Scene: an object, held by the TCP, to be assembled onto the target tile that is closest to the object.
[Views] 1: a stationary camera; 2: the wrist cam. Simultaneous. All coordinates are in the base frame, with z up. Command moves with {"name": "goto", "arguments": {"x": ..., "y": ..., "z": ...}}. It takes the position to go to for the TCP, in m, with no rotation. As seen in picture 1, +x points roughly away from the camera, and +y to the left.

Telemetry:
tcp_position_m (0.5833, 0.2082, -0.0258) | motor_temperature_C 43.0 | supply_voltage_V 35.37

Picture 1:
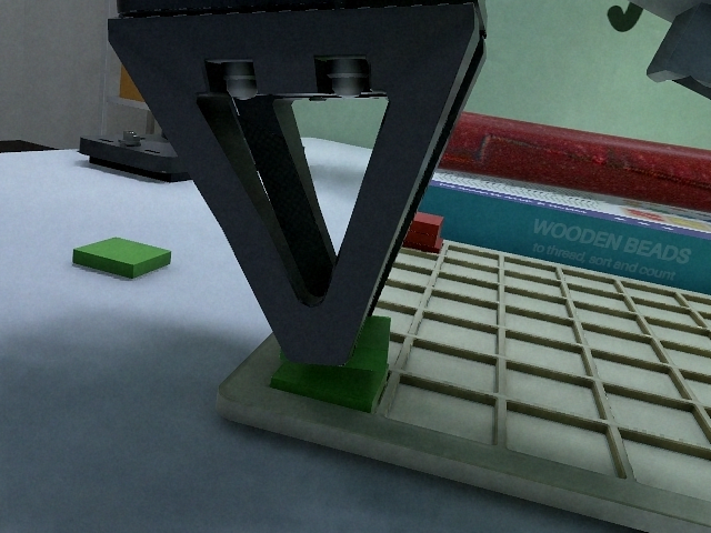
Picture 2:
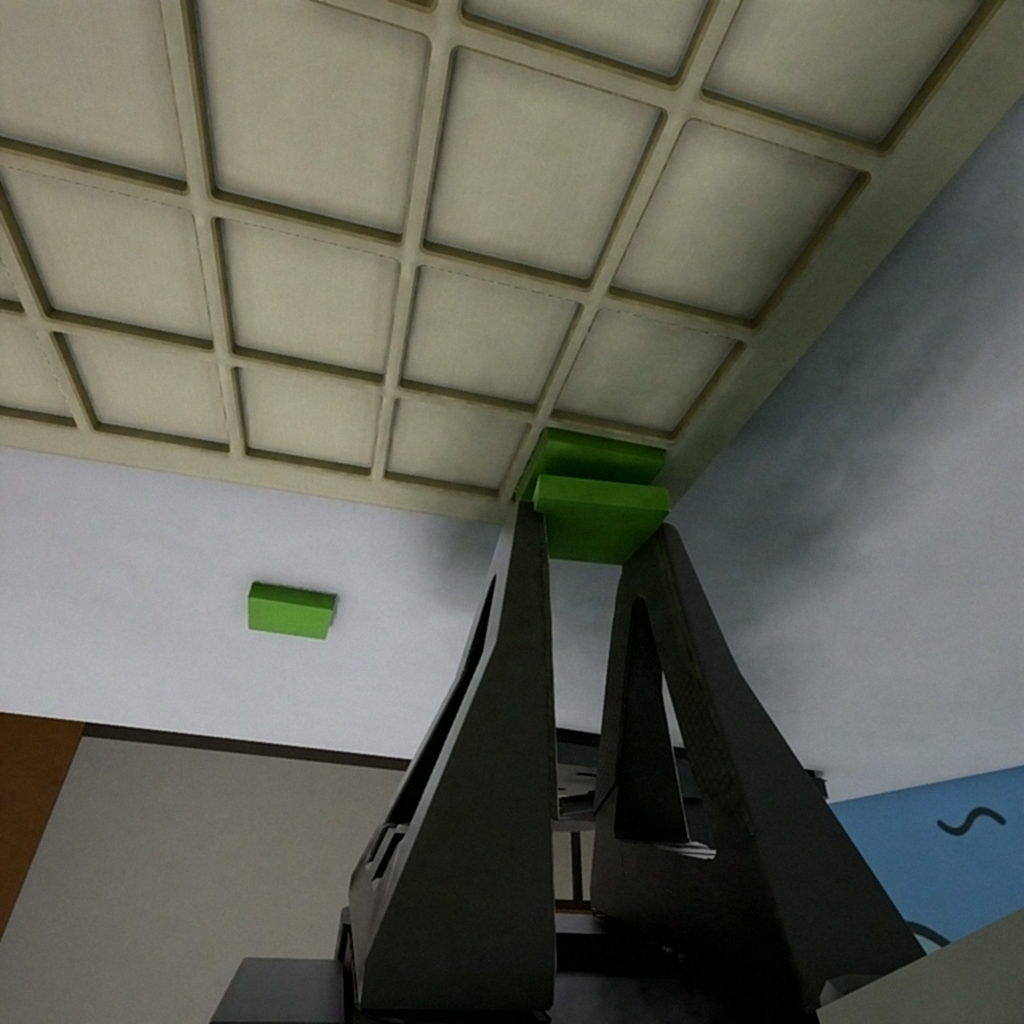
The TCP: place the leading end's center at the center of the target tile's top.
{"name": "goto", "arguments": {"x": 0.5835, "y": 0.2083, "z": -0.0322}}
